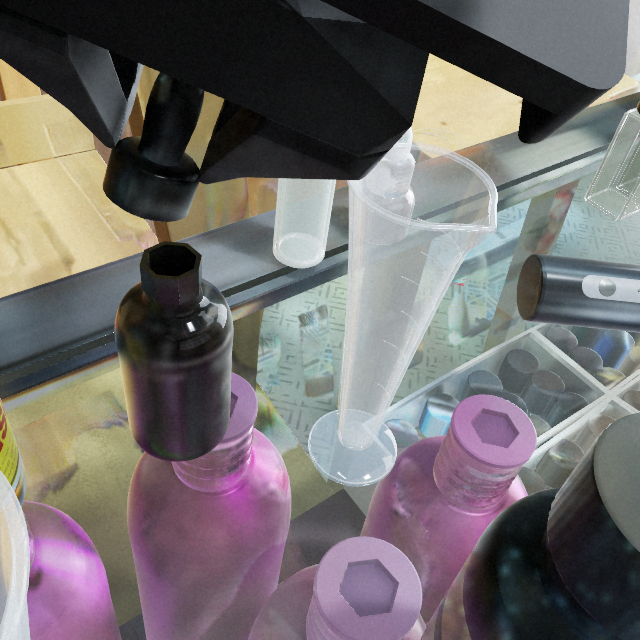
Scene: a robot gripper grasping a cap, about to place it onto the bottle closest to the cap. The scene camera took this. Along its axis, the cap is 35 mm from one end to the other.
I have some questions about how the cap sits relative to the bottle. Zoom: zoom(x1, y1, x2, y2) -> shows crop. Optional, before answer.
zoom(0, 0, 320, 320)
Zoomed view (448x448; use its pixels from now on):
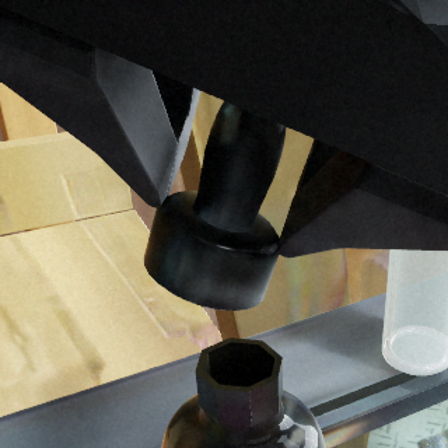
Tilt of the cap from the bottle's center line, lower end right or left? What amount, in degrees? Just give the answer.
19 deg left
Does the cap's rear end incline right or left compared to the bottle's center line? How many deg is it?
19 deg right
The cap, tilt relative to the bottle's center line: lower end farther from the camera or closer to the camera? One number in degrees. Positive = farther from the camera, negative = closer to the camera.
-5
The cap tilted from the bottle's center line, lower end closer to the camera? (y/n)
yes
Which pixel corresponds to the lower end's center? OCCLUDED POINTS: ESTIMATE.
(204, 280)
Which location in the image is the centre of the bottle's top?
(239, 363)
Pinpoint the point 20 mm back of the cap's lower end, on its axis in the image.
(234, 180)
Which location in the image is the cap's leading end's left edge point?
(142, 264)
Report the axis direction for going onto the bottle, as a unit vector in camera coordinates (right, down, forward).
[-0.12, 0.71, 0.70]
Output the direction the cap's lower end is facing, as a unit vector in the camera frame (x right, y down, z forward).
[-0.40, 0.75, 0.53]
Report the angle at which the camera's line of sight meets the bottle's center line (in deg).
50
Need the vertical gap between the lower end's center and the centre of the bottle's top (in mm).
20
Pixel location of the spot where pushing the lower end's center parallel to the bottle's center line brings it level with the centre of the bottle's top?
(211, 364)
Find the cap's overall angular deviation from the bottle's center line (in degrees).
19
